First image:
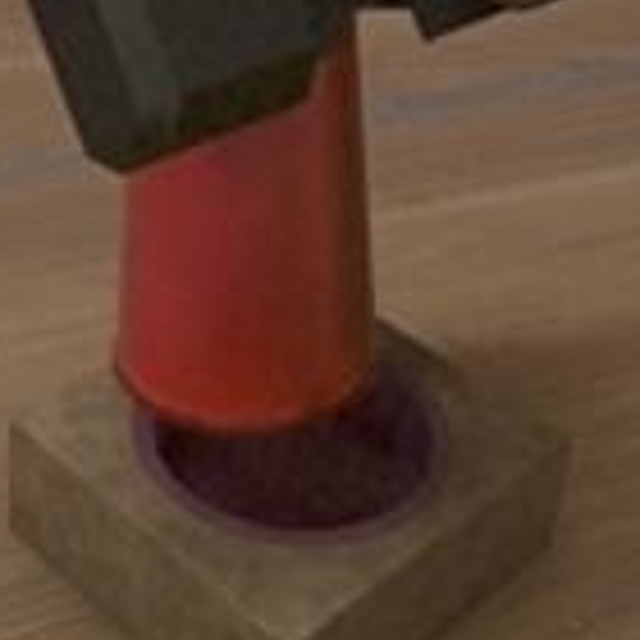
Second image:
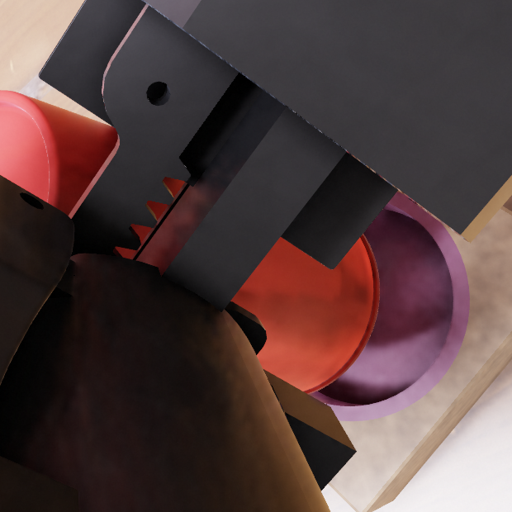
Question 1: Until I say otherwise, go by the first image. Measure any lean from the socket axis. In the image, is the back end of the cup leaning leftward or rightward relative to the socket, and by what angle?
Leftward, 4°
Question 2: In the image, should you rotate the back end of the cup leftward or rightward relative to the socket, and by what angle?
Rightward, 4°
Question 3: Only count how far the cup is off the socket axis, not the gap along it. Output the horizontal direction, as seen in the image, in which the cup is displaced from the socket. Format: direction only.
left
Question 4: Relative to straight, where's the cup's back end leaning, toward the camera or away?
It's leaning away from the camera.
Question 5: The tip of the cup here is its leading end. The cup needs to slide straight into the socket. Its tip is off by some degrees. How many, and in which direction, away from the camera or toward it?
2 degrees, toward the camera.
